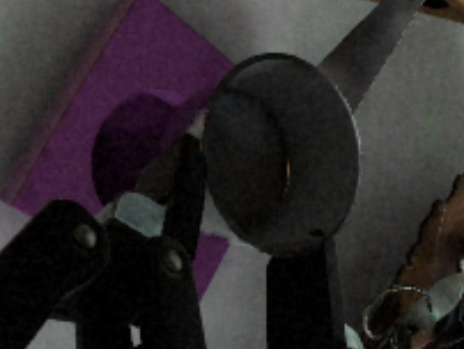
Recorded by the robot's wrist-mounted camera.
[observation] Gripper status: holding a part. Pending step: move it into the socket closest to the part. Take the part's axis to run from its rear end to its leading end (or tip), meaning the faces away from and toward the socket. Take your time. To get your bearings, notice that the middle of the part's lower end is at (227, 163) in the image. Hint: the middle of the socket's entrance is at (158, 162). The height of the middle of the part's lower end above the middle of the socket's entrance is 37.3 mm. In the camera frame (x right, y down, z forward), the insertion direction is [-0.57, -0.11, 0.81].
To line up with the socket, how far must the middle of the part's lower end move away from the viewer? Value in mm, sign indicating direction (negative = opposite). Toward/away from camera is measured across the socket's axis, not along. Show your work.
Leading end at (227, 163), socket at (158, 162)
Gap along the axis ≈ 37.3 mm
Pushed straight in, it lands at (169, 157)
Its miss has a component of 9.8 px away from the viewer
Scale that way ≈ 2.41 px/mm
Offset = 9.8 / 2.41 = 4.1 mm
Answer: -4.1

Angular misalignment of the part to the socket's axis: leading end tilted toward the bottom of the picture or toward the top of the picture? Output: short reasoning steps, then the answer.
Leading end at (227, 163)
30 mm back along its center line: (289, 153)
If it were straight, that would be at (291, 171)
The difference has a component of 17.0 px toward the top of the picture
At about 3.73 px/mm, that's 17.0 / 3.73 = 4.6 mm
Its rear end leans asin(4.6 / 30) = 9° that way, so its leading end points toward the bottom of the picture
Answer: Down
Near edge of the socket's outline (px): (91, 154)
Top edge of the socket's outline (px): (167, 90)
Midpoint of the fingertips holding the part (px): (240, 200)
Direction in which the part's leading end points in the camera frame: [-0.55, 0.04, 0.84]
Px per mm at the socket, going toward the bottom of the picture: 2.8
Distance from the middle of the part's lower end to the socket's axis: 4.6 mm
